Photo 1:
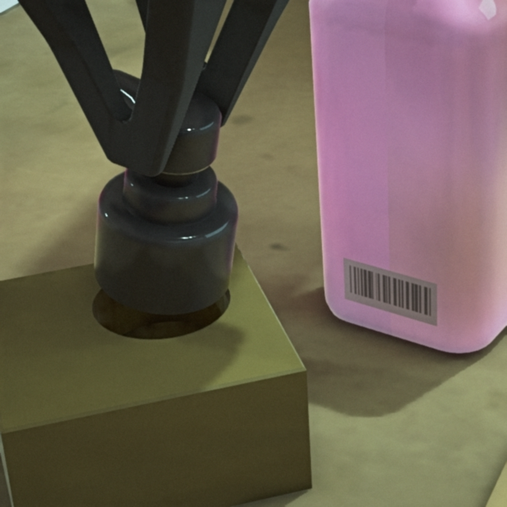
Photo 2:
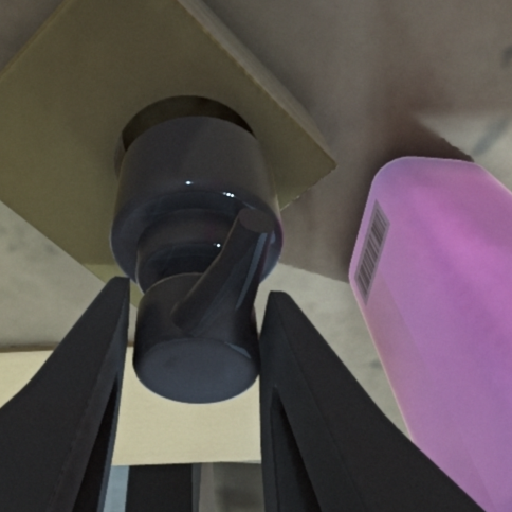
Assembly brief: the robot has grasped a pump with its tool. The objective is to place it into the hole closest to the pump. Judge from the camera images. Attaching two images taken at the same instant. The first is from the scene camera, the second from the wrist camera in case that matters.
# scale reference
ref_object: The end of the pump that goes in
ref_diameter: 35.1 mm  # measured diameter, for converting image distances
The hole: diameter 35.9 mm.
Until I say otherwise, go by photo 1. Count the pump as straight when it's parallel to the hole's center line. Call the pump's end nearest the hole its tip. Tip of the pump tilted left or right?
Left

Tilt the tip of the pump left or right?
Right

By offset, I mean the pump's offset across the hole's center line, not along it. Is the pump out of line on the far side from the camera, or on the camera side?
On the far side from the camera, 1.6 mm.

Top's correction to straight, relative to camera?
7° away from the camera.

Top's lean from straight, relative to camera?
7° toward the camera.

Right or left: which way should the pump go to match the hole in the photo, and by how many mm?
Left, 1.1 mm

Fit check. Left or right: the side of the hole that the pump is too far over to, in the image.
Right
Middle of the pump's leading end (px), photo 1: (162, 271)
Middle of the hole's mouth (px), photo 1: (161, 301)
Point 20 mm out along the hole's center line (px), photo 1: (154, 234)
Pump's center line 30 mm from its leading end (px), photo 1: (171, 174)
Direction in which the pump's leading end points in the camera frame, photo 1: [-0.11, 0.80, 0.59]
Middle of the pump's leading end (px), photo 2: (195, 179)
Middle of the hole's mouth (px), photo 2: (186, 164)
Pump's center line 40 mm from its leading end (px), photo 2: (196, 325)
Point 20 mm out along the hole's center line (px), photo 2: (187, 206)
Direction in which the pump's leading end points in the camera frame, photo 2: [0.05, -0.60, 0.80]
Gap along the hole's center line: 7.8 mm
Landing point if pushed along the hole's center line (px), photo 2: (195, 164)
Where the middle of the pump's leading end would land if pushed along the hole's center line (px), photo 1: (165, 297)

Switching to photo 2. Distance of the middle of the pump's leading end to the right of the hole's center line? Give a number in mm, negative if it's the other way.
+2.0
